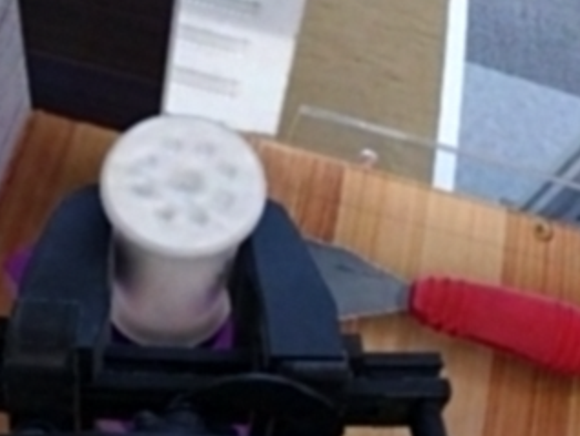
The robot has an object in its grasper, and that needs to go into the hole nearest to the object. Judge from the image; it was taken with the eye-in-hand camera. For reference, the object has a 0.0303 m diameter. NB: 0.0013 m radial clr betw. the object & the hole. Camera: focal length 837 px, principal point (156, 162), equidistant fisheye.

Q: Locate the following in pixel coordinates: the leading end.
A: (167, 290)
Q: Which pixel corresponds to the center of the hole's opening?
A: (164, 302)
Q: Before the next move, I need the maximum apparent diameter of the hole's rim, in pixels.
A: 131 px
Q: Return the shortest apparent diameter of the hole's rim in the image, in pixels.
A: 122 px
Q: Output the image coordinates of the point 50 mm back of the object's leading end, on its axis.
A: (183, 181)
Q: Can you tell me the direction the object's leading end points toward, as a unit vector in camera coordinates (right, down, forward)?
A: [-0.05, 0.53, 0.85]
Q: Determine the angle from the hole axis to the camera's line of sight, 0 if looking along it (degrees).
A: 18.9 degrees
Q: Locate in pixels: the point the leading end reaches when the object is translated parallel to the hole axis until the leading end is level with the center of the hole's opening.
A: (163, 311)
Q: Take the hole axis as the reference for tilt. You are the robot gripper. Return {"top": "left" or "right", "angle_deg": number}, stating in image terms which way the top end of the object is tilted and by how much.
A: {"top": "left", "angle_deg": 1.6}
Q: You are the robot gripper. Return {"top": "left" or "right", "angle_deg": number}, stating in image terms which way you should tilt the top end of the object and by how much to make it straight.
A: {"top": "right", "angle_deg": 1.6}
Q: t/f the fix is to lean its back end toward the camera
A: true
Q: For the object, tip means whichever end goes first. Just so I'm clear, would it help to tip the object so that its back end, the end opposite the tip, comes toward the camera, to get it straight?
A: Yes
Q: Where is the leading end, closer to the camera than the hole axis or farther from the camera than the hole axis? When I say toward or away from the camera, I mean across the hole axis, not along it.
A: closer
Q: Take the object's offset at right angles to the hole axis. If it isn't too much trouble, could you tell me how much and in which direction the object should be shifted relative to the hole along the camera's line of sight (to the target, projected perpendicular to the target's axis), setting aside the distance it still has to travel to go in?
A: 2.3 mm away from the camera
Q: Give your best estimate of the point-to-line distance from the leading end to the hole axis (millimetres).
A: 2.3 mm
